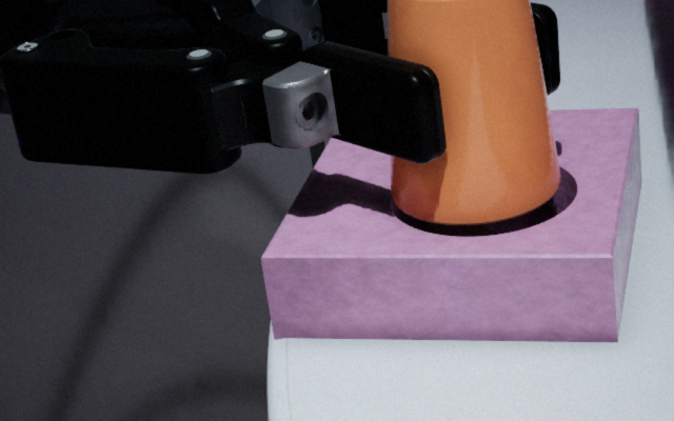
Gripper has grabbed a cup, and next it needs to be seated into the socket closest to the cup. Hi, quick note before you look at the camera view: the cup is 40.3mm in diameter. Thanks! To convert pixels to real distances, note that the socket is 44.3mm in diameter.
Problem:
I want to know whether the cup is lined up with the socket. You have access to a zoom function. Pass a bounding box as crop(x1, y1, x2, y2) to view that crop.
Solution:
crop(260, 0, 660, 400)
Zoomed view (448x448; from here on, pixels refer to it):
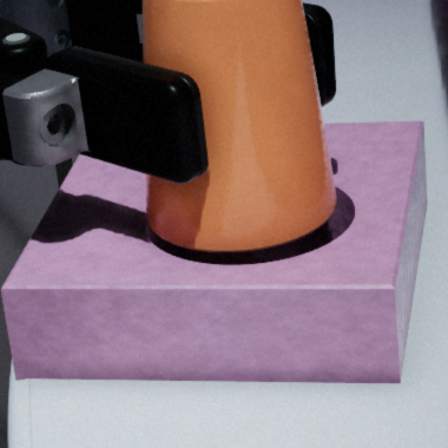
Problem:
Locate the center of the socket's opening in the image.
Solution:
[249, 217]
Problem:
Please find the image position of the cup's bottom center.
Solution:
[241, 208]
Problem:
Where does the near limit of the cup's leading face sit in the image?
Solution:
[245, 252]
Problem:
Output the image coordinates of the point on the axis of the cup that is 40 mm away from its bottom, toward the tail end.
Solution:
[224, 32]
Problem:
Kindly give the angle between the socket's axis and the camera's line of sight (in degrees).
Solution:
65°
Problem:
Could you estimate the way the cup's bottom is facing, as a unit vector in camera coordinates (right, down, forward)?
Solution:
[0.13, 0.88, 0.45]
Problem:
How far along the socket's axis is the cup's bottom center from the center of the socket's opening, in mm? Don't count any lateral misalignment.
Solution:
1.3 mm
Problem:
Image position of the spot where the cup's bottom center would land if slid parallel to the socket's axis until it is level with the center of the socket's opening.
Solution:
[241, 214]
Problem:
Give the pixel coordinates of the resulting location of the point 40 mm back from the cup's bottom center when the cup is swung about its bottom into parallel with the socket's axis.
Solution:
[224, 30]
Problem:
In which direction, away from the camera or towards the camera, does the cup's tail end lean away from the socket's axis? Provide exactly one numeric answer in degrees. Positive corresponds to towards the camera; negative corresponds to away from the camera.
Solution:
1
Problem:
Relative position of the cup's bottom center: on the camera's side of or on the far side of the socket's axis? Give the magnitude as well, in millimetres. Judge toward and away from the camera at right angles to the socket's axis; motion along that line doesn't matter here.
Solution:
Far side, 1.8 mm
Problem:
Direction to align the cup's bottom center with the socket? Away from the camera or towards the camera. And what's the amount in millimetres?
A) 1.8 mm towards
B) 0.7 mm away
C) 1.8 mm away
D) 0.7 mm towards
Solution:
A
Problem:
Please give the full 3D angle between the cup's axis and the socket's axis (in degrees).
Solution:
1°
